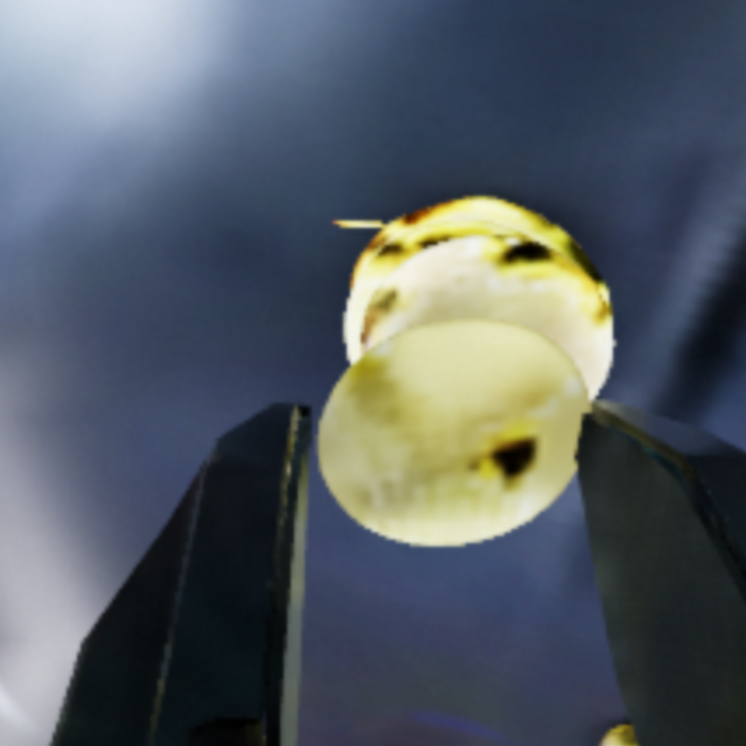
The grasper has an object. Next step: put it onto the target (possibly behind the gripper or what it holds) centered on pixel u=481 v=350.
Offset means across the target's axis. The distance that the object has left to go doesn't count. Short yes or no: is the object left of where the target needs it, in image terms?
Yes
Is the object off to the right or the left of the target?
It's off to the left.
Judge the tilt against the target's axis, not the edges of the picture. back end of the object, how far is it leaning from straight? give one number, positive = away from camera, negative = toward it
-2.4°
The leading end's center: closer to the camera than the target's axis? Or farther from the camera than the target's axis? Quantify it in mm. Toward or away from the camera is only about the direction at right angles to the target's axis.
2 mm farther
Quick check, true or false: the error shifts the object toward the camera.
False
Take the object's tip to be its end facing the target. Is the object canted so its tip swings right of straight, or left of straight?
Left
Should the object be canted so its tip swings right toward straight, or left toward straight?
Right
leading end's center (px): (452, 429)
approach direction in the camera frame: [0.18, -0.54, 0.82]
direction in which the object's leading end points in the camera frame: [-0.12, -0.52, 0.85]
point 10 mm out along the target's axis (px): (475, 393)
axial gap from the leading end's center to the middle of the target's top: 16 mm
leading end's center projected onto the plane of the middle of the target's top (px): (463, 358)
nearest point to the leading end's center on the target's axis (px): (472, 420)
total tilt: 17.0°
